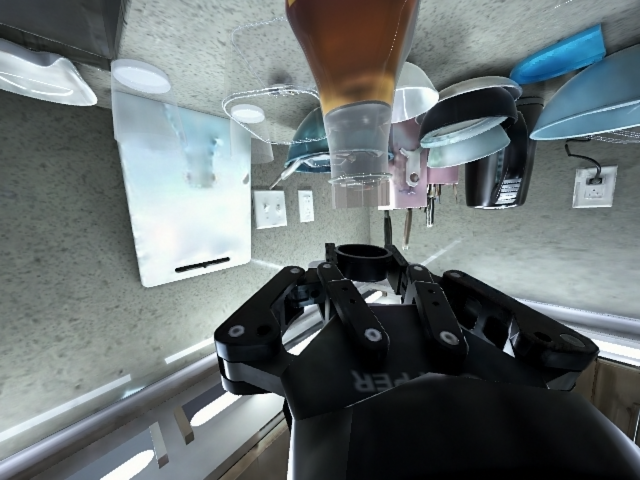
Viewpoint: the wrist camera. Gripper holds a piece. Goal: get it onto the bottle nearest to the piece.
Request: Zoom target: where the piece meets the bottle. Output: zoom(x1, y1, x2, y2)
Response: zoom(320, 190, 440, 310)
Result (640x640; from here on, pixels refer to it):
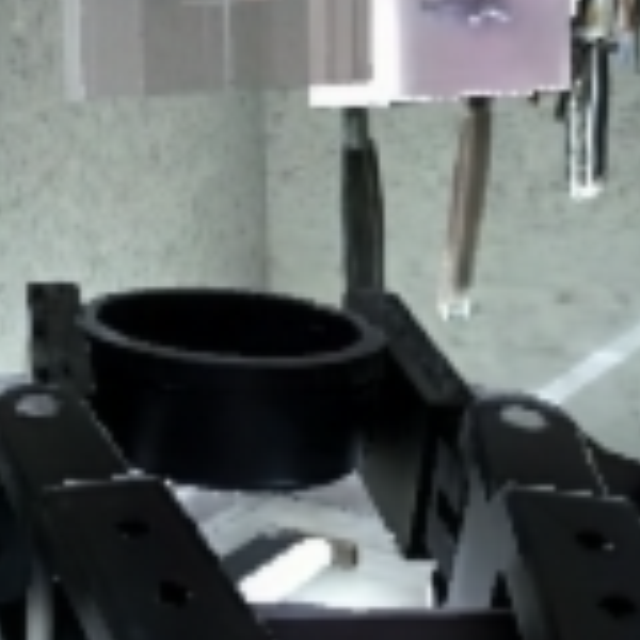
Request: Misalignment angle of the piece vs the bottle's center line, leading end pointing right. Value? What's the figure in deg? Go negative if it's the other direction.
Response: 5.3
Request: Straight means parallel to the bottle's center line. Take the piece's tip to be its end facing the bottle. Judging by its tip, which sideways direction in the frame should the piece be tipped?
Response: Left
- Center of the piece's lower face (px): (226, 319)
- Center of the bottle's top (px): (217, 91)
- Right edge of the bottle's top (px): (372, 82)
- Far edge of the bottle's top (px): (217, 89)
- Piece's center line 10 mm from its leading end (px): (222, 390)
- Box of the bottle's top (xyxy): [69, 82, 372, 101]
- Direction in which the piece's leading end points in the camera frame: [0.02, -0.98, -0.21]
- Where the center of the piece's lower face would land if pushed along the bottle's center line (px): (219, 90)
